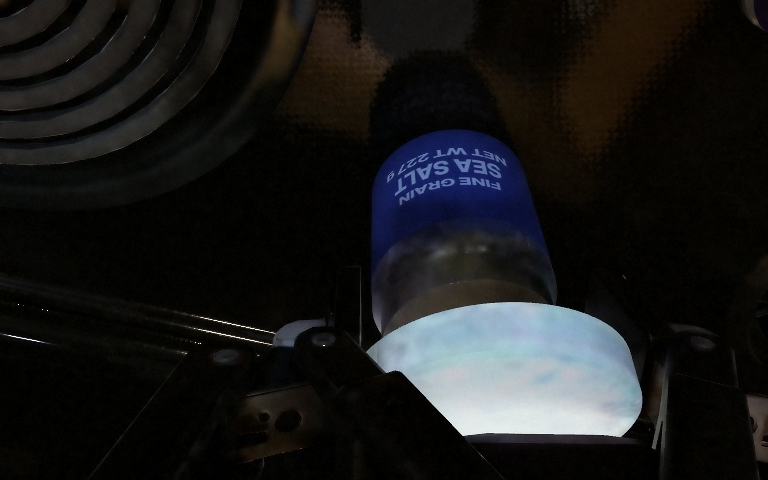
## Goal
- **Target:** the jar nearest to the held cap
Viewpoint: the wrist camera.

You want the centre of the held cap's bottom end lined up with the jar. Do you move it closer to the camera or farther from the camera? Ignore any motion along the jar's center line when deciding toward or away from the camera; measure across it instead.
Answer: Farther
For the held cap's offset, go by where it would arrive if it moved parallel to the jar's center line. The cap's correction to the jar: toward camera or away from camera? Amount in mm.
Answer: Away from camera, 34.8 mm.
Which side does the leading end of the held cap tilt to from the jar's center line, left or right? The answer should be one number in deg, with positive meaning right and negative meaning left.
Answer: 2
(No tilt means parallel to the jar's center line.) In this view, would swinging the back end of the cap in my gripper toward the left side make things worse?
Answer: Yes
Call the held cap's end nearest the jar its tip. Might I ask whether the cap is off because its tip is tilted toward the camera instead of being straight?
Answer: Yes
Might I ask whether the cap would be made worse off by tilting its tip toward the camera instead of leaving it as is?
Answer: Yes
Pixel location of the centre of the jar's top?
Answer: (470, 342)
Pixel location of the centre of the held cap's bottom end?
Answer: (488, 380)
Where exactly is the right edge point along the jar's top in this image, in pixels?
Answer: (560, 328)
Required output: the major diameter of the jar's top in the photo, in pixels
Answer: 179 px
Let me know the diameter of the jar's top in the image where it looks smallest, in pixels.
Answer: 112 px
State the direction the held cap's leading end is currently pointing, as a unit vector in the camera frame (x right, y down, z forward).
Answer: [-0.02, -0.75, 0.66]
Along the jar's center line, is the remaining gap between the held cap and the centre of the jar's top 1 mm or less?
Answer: No
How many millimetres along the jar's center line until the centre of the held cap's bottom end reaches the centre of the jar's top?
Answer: 39.3 mm
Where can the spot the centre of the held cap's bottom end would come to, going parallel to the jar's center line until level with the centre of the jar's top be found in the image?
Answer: (467, 267)
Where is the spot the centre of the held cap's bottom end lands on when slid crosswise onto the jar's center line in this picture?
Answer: (489, 454)
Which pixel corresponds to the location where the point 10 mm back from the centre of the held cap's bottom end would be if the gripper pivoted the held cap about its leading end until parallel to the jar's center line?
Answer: (495, 417)
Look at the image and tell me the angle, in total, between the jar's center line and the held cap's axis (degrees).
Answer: 7 deg
